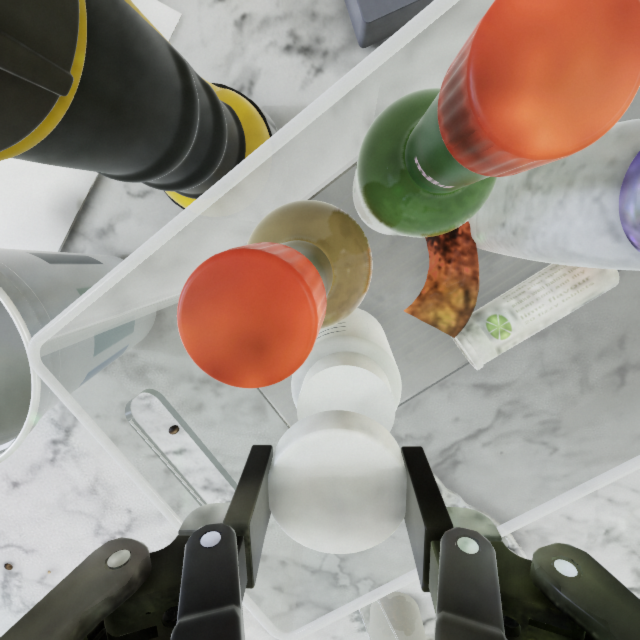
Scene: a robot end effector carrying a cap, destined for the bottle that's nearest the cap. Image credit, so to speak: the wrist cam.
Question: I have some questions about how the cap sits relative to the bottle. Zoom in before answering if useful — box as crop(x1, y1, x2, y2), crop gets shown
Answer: crop(210, 320, 480, 590)
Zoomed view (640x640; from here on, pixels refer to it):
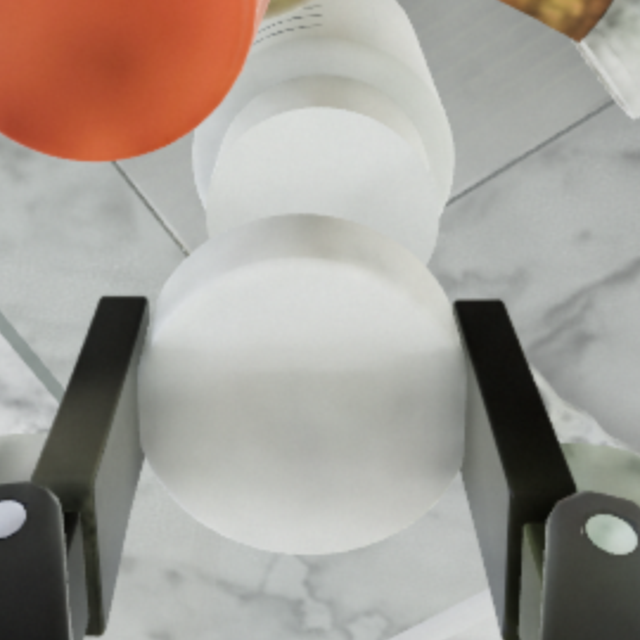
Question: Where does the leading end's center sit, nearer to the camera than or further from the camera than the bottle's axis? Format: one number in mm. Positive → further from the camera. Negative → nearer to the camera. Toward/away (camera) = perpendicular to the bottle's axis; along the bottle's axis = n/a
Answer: 10.2
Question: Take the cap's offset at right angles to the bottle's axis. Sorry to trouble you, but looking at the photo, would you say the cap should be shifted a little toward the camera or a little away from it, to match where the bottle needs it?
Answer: toward
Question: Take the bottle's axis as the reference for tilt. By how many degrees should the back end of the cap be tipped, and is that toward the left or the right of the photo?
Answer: 2°, toward the left.
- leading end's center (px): (302, 354)
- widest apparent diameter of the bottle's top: 235 px
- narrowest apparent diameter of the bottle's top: 212 px
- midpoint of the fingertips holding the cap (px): (302, 349)
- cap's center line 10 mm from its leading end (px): (302, 398)
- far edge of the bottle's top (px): (317, 322)
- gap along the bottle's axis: 24.4 mm
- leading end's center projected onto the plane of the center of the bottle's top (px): (306, 269)
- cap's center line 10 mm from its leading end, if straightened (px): (300, 398)
